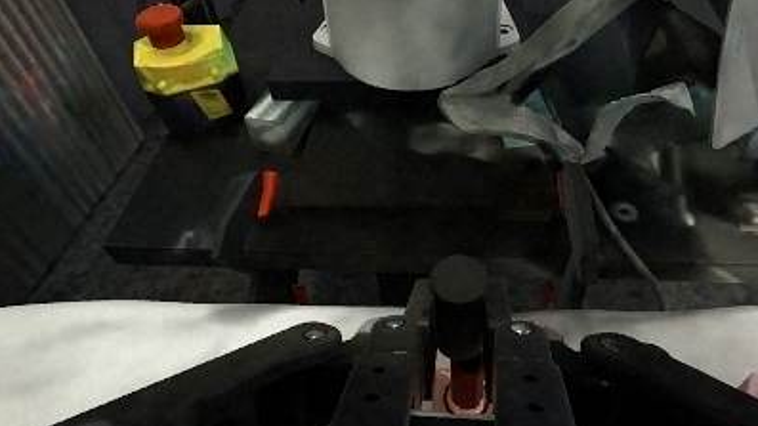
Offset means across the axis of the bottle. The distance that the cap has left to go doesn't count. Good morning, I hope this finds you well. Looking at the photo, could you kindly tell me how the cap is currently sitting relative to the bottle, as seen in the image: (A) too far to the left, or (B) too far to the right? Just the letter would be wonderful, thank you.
A
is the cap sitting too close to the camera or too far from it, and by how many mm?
too far from the camera, 2.1 mm
